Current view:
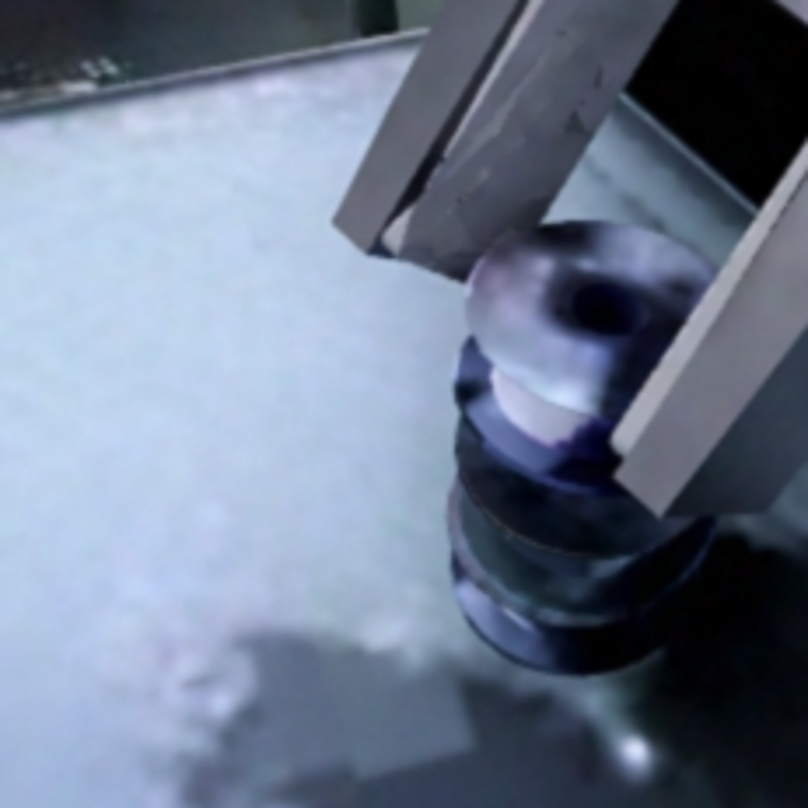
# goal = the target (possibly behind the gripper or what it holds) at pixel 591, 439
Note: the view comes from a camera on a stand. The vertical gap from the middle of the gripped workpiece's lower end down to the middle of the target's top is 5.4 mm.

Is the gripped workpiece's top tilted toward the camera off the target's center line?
No
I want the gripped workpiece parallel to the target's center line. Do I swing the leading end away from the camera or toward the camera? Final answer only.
Away
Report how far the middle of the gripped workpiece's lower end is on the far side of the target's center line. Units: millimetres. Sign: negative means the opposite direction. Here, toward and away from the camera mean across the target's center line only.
+0.5
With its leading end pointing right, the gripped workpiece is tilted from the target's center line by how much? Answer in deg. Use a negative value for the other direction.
-7.6
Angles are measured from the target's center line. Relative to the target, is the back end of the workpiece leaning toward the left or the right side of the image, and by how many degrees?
Toward the right side, 7.6 degrees
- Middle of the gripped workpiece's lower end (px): [590, 394]
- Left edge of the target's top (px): [454, 433]
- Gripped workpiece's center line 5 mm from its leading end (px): [601, 347]
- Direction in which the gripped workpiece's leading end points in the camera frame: [-0.16, 0.78, 0.60]
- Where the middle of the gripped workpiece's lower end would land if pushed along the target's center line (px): [589, 434]
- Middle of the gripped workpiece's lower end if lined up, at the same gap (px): [592, 398]
